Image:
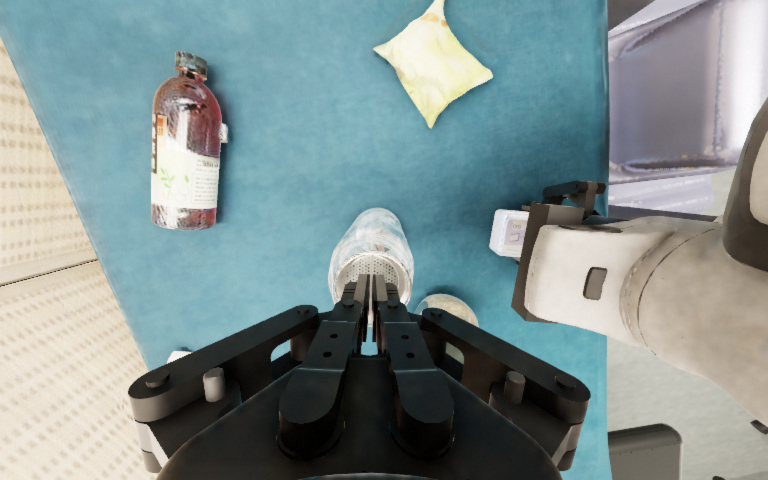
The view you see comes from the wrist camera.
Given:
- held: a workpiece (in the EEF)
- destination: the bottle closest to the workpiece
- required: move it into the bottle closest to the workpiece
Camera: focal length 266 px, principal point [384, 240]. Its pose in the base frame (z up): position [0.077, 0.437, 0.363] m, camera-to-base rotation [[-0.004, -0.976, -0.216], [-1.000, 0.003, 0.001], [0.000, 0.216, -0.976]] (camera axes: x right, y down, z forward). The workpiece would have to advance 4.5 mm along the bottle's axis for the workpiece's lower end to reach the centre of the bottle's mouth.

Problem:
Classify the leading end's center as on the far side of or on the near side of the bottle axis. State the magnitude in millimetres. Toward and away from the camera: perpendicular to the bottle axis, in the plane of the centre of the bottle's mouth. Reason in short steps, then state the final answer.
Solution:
Leading end at [371, 282], bottle at [370, 281]
Gap along the axis ≈ 4.5 mm
Pushed straight in, it lands at [371, 279]
Its miss has a component of 1.4 px to the near side
Scale that way ≈ 1.35 px/mm
Offset = 1.4 / 1.35 = 1.0 mm
Final answer: Near side, 1.0 mm
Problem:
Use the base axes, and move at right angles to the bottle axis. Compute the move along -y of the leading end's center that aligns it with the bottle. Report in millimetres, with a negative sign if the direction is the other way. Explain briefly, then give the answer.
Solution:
Move right ≈ -0.6 mm, along [-0.14, -0.99, 0.00]
Move to the far side ≈ 1.0 mm, along [-0.99, 0.14, 0.00]
y: -0.6 × -0.99 + 1.0 × 0.14 = 0.7 mm
Final answer: -0.7
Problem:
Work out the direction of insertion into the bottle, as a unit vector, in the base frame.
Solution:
[0.00, 0.00, -1.00]
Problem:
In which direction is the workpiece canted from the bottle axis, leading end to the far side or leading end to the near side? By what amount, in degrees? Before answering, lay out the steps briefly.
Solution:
If it were straight, the workpiece would be seen about 22° from end-on
It's seen about 20° from end-on
Its rear end leans 22 - 20 = 2° to the near side, so its leading end points to the far side
Final answer: Far side, 2 degrees
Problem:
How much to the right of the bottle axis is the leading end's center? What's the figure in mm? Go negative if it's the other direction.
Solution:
0.6
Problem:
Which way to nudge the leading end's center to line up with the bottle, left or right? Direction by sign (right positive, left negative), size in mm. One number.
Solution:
-0.6
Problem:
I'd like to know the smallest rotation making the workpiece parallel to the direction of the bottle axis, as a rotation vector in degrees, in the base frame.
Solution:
[-6, -1, 0]
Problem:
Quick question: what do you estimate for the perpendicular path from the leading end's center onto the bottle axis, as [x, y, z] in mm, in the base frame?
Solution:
[-0.9, 0.8, 0.0]
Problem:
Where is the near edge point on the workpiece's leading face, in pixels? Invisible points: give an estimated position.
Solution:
[375, 251]
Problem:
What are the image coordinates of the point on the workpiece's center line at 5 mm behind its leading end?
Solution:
[371, 285]
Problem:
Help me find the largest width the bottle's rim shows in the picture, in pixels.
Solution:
77 px
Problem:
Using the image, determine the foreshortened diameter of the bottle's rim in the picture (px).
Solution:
71 px
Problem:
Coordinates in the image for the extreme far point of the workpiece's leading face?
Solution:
[367, 312]
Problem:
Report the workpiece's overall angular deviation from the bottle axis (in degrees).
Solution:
6 degrees
